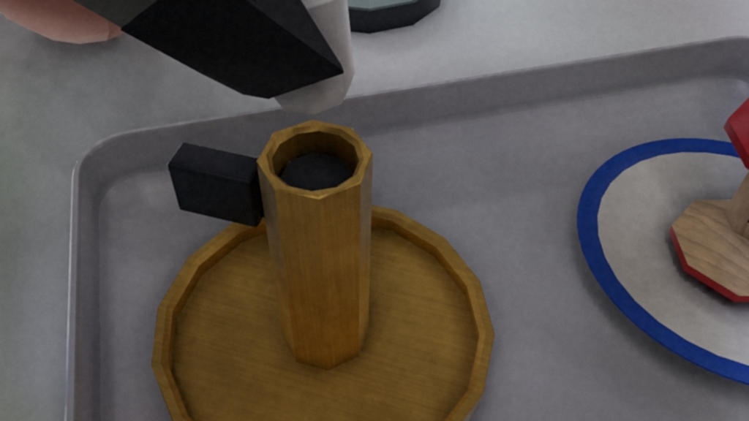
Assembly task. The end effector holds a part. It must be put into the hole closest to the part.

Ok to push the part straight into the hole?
No. Swing the part's top 4.7° right, pivoting on its lower end. Then push it straight in.
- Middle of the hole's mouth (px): (315, 156)
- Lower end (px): (311, 91)
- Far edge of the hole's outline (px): (313, 126)
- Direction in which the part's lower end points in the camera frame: [0.06, 0.69, 0.72]
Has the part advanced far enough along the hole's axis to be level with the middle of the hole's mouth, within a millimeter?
No
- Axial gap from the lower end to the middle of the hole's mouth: 17 mm
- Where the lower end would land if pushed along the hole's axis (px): (315, 157)
